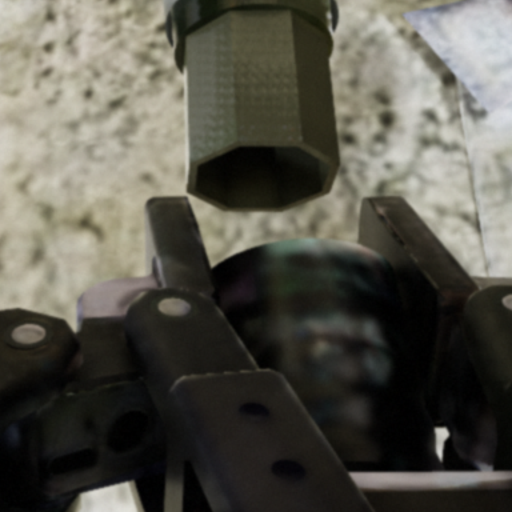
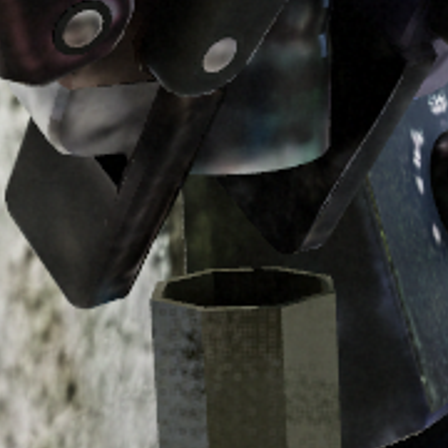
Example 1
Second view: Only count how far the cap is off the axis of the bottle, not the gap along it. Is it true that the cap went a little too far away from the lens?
No
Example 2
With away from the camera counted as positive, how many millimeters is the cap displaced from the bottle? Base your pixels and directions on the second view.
-2.0 mm
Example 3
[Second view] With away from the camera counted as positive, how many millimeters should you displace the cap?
2.0 mm
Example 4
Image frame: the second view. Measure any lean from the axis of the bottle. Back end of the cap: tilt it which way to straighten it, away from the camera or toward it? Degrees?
Away from the camera, 9°
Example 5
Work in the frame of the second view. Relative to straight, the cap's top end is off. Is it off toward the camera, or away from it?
toward
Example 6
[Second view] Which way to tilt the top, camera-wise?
Away from the camera.
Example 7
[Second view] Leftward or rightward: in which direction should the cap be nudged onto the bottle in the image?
Rightward
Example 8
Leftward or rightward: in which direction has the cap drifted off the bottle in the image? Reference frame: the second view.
Leftward
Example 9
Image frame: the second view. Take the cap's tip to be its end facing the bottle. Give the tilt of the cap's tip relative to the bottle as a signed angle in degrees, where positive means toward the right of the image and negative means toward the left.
-3°
